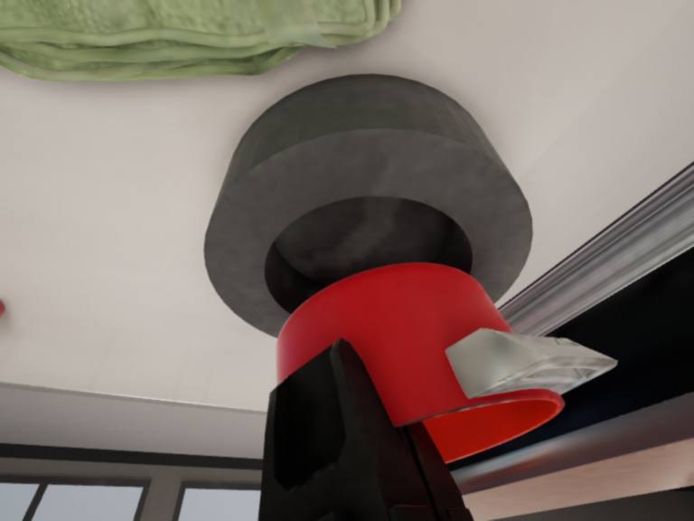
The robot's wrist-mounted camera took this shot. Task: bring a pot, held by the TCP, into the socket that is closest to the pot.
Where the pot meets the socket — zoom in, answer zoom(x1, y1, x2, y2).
zoom(210, 130, 560, 480)
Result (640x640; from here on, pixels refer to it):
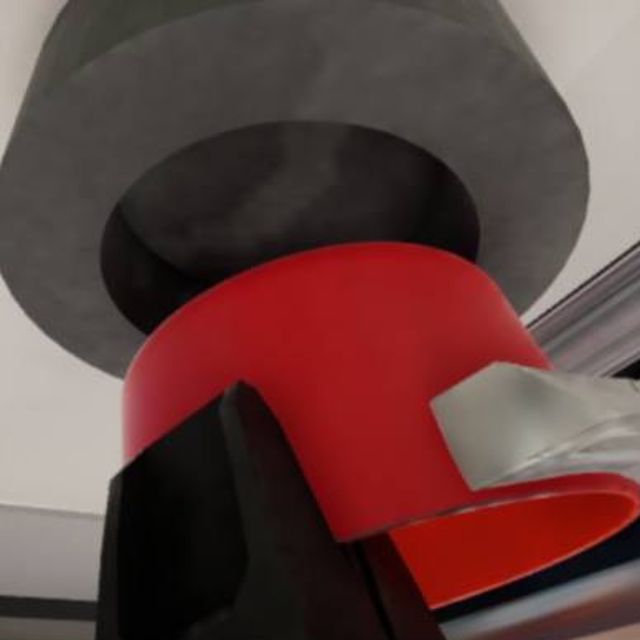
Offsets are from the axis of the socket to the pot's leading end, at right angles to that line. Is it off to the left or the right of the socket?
right
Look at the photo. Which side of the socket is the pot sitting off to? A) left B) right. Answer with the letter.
B
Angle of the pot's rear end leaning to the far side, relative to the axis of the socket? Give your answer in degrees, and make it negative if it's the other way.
4
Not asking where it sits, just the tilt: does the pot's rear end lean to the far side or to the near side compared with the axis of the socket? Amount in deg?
Far side, 4°
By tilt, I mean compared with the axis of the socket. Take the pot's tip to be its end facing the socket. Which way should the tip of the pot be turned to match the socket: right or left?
Right
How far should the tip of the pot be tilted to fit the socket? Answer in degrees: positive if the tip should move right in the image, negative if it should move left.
+10°
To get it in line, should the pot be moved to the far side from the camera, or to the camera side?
To the camera side, 5.9 mm.
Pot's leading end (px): [309, 350]
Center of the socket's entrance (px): [288, 272]
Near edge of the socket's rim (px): [270, 122]
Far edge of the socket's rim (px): [300, 367]
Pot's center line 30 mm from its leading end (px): [353, 491]
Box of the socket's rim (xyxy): [100, 120, 479, 368]
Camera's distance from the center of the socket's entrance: 14.1 cm
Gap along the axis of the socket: 17.5 mm
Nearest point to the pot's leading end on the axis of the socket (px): [295, 337]
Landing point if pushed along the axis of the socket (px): [301, 286]
